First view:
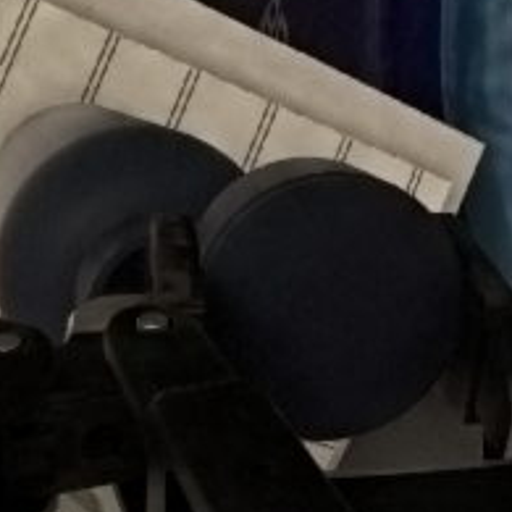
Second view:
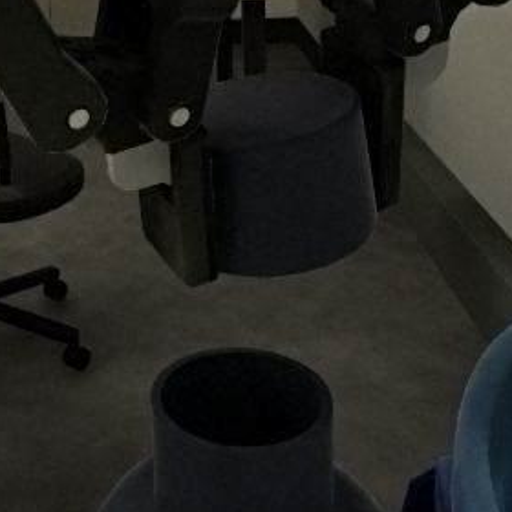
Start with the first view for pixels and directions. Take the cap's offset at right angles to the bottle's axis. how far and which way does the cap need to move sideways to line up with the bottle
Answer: 18 mm left
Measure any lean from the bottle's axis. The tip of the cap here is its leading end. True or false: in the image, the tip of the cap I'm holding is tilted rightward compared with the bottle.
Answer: True
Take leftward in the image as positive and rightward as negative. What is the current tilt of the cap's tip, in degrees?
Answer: -10°
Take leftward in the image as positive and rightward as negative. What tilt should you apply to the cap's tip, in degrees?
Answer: 10°
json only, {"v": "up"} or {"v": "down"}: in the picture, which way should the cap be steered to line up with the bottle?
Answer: {"v": "down"}
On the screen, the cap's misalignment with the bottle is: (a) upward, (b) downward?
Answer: (a) upward
